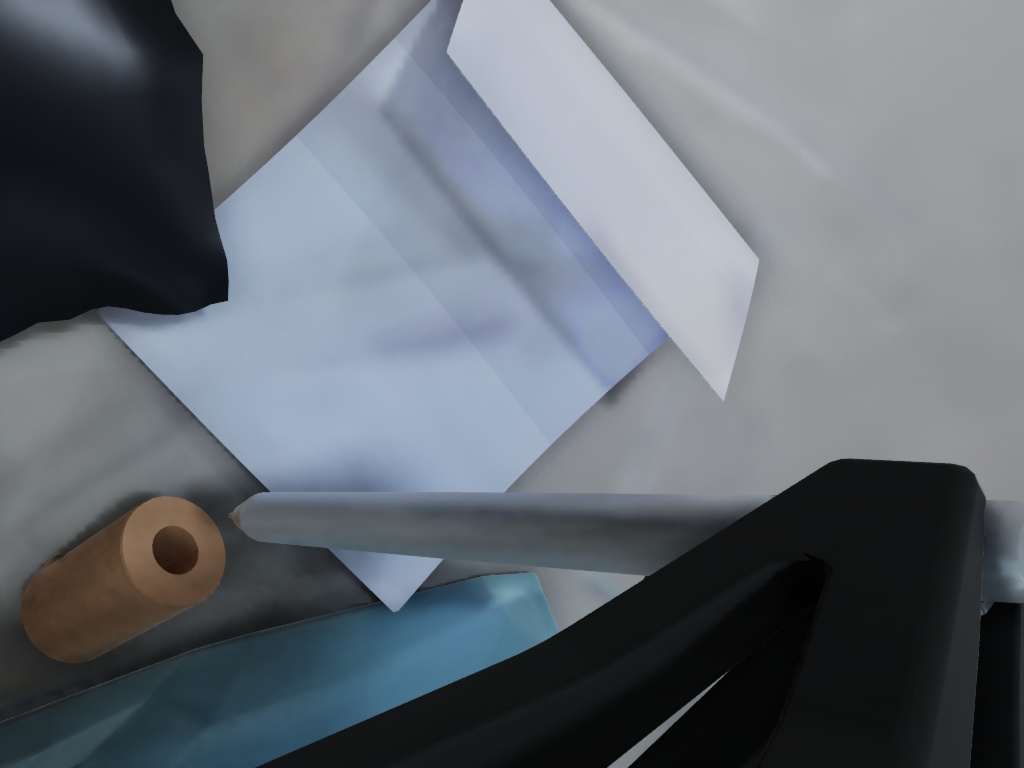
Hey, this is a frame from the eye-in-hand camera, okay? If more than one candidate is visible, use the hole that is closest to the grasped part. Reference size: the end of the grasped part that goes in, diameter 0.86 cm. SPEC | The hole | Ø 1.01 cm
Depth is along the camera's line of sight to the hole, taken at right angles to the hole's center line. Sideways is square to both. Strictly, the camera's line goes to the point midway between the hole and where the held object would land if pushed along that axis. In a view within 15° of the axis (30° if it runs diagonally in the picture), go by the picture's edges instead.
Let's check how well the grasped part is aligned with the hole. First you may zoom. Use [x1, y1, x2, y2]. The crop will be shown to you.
[0, 370, 370, 740]
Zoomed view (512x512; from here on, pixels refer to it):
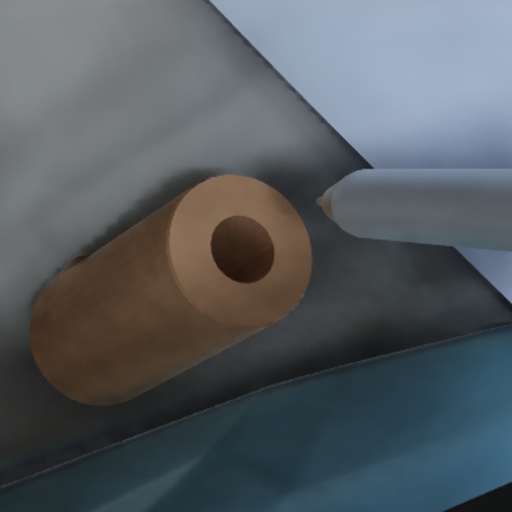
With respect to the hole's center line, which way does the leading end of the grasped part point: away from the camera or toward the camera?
Away
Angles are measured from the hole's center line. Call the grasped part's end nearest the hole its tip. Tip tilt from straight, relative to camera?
15° away from the camera.
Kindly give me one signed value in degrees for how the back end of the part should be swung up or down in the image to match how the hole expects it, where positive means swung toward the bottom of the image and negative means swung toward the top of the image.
-15°
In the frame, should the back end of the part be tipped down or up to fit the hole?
up
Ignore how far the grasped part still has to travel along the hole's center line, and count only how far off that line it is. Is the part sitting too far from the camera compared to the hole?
No
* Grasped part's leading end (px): [318, 201]
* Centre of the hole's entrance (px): [243, 249]
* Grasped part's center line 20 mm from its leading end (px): [396, 205]
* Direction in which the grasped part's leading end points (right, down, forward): [-0.65, 0.06, 0.76]
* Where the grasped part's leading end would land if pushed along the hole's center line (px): [200, 272]
